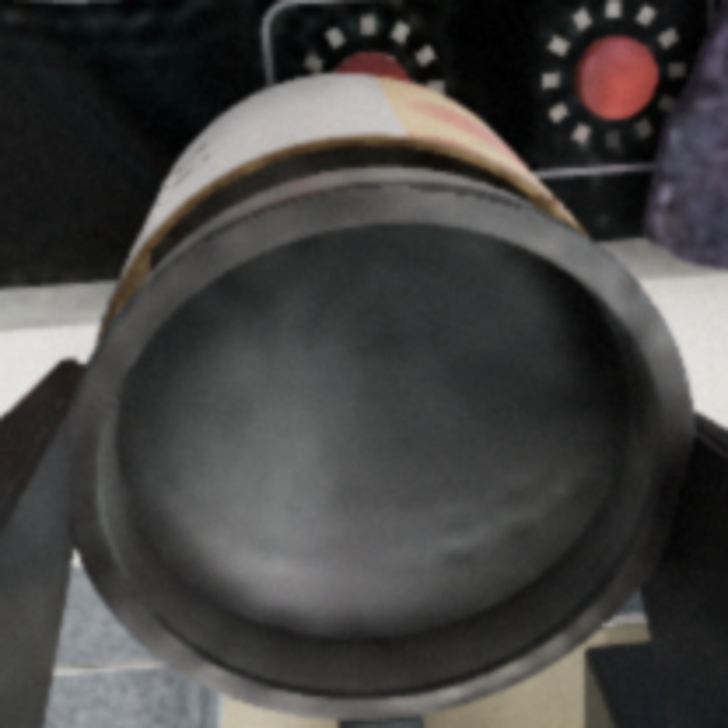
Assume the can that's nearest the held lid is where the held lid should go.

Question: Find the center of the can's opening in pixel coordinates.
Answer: [366, 407]
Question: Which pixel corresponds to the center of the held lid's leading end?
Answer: [372, 425]
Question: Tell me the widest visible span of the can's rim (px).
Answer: 529 px
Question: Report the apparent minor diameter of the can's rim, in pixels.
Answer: 483 px
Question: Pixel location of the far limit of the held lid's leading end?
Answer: [409, 630]
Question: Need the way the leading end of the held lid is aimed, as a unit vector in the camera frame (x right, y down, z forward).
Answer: [-0.09, -0.50, 0.86]
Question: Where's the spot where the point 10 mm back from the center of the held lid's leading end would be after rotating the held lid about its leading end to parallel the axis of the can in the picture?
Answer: [379, 464]
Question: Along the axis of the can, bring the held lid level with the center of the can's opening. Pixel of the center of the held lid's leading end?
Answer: [367, 400]
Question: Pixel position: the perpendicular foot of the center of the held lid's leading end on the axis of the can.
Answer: [371, 432]
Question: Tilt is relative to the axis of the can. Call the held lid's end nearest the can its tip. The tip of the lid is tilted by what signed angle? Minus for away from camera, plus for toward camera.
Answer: +7°
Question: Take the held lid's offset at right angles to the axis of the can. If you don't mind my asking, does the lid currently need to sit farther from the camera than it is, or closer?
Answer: farther
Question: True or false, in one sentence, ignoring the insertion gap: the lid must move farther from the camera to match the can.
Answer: True, it must move farther from the camera.
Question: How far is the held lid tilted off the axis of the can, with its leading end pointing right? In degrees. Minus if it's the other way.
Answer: -1
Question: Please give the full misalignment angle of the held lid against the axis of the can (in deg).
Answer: 7°
